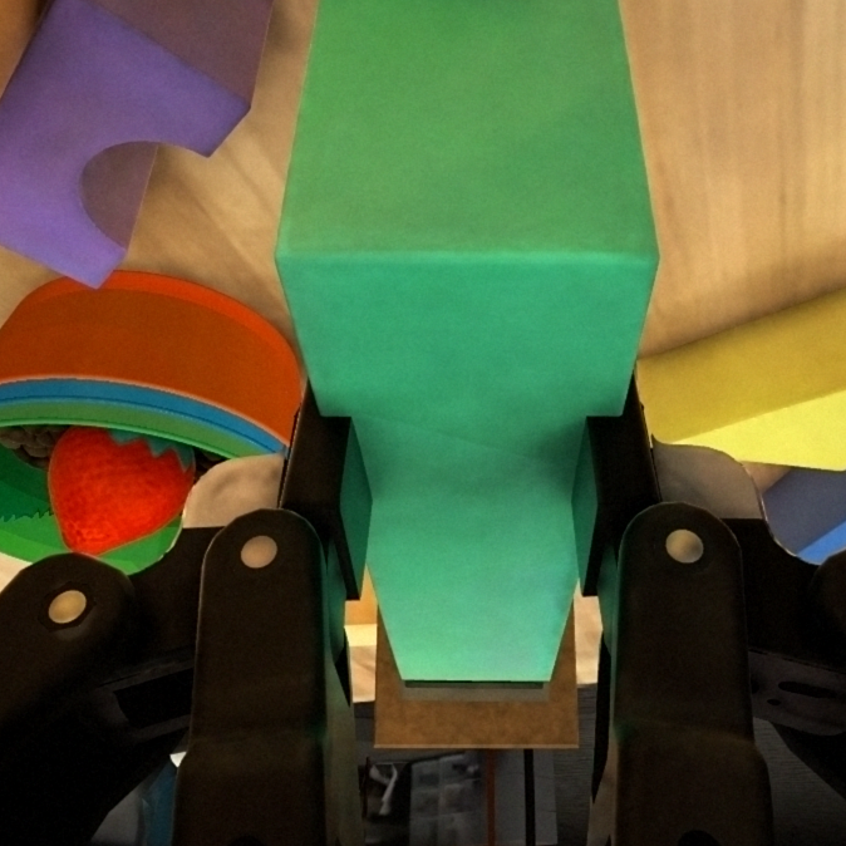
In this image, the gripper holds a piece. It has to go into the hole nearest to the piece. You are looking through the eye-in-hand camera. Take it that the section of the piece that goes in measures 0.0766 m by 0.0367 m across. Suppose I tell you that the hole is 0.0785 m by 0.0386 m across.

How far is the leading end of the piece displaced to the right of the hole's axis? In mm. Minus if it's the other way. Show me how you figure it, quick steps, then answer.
Leading end at (475, 538), hole at (472, 546)
Gap along the axis ≈ 17.7 mm
Pushed straight in, it lands at (474, 545)
Its miss has a component of 1.6 px to the right
Scale that way ≈ 3.44 px/mm
Offset = 1.6 / 3.44 = 0.5 mm
Answer: 0.5
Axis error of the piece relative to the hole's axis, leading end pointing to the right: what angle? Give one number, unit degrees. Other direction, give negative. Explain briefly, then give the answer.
Leading end at (475, 538)
50 mm back along its center line: (473, 445)
If it were straight, that would be at (476, 509)
The difference has a component of 3.3 px to the left
At about 4.63 px/mm, that's 3.3 / 4.63 = 0.7 mm
Its rear end leans asin(0.7 / 50) = 1° that way, so its leading end points to the right
Answer: 1
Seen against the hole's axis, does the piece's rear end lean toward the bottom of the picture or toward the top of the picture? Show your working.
Leading end at (475, 538)
50 mm back along its center line: (473, 445)
If it were straight, that would be at (476, 509)
The difference has a component of 65.3 px toward the top of the picture
At about 4.56 px/mm, that's 65.3 / 4.56 = 14.3 mm
Its rear end leans asin(14.3 / 50) = 17° that way, so its leading end points toward the bottom of the picture
Answer: Up
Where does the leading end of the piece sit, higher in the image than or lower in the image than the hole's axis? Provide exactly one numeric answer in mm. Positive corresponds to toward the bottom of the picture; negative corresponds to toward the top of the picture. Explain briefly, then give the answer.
Leading end at (475, 538), hole at (472, 546)
Gap along the axis ≈ 17.7 mm
Pushed straight in, it lands at (474, 545)
Its miss has a component of 0.5 px toward the top of the picture
Scale that way ≈ 3.47 px/mm
Offset = 0.5 / 3.47 = 0.1 mm
Answer: -0.1
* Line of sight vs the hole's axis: 6°
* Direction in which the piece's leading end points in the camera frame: [0.03, 0.54, 0.84]
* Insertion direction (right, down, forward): [0.01, 0.28, 0.96]
